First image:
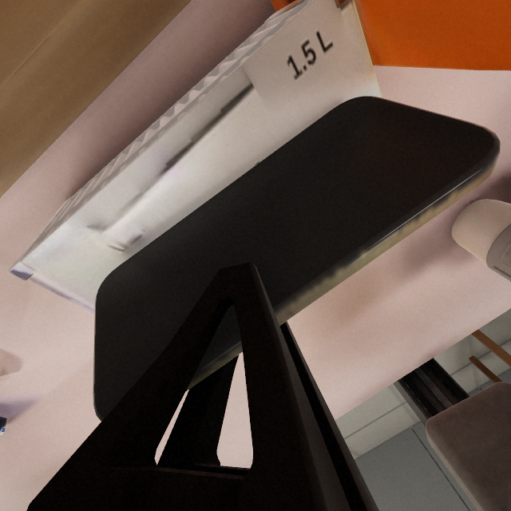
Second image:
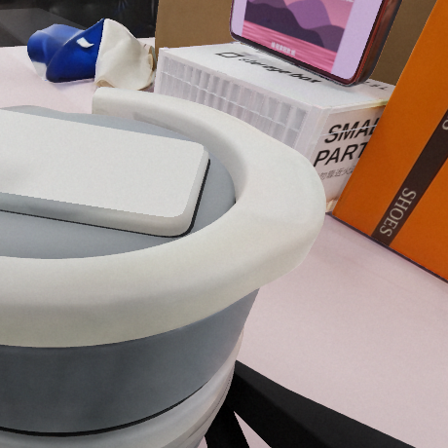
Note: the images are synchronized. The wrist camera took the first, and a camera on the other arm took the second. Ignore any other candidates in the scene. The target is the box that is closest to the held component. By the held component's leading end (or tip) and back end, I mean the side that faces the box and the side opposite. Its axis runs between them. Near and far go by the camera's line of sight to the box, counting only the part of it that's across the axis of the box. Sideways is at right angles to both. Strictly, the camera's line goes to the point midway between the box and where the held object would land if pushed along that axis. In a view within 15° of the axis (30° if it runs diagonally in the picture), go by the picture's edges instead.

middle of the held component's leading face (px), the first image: (226, 194)
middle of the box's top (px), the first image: (224, 210)
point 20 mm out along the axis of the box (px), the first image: (231, 225)
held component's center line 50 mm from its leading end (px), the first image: (268, 251)
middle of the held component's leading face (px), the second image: (285, 59)
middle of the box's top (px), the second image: (268, 67)
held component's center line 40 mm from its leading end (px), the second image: (298, 4)
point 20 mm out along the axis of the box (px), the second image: (276, 40)
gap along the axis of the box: 6.6 mm
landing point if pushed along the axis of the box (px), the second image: (282, 68)
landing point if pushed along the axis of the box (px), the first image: (224, 190)

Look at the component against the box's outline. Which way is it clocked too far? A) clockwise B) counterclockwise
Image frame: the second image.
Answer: A

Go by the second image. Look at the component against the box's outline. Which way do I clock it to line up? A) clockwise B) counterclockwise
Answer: B

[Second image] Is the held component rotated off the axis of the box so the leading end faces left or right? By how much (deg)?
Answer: right, 5°

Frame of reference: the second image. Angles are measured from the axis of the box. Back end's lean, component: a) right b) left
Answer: b

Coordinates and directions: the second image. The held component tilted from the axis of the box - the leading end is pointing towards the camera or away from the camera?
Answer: away

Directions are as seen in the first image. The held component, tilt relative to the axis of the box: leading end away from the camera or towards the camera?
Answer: towards

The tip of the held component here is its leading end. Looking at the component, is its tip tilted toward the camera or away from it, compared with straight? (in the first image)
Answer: toward

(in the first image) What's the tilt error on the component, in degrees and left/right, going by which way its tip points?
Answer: 5° left

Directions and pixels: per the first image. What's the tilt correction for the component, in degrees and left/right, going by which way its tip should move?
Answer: 5° right
